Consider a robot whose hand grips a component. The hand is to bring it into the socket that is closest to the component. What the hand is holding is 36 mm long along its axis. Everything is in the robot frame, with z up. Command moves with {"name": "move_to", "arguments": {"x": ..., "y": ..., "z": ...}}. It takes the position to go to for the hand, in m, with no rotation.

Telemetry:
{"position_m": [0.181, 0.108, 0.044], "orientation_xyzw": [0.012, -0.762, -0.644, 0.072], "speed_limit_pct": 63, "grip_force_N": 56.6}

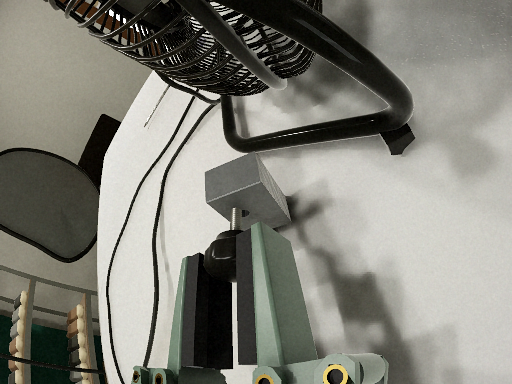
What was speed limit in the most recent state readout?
63%
